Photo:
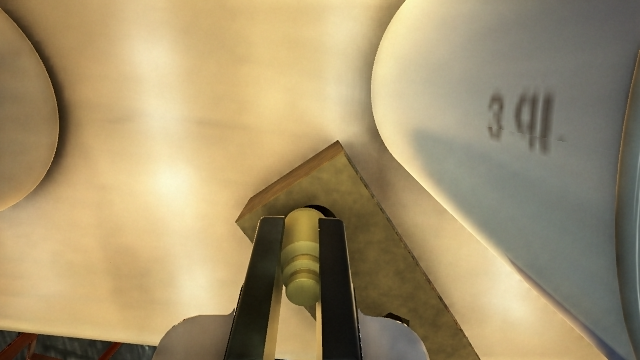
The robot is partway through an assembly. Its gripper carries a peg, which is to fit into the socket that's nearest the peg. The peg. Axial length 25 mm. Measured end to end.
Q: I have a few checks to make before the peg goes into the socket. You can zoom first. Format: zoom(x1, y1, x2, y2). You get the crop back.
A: zoom(230, 150, 420, 340)
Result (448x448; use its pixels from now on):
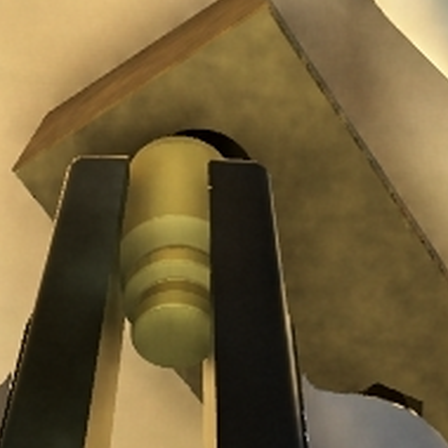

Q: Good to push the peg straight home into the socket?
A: Not yet. Tilt the peg's rear end 10 degrees toward the viewer, pivoting on its leading end. Shift the peg 2.5 mm to the right and 2.2 mm away from the viewer. Then slide it straight in.

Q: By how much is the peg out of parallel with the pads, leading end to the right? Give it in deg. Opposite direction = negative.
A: 0
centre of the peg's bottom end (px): (179, 178)
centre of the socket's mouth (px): (199, 185)
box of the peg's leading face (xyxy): [125, 132, 232, 222]
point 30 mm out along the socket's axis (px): (196, 329)
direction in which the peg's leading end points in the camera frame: [-0.01, -0.45, 0.89]
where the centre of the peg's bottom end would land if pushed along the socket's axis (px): (180, 168)
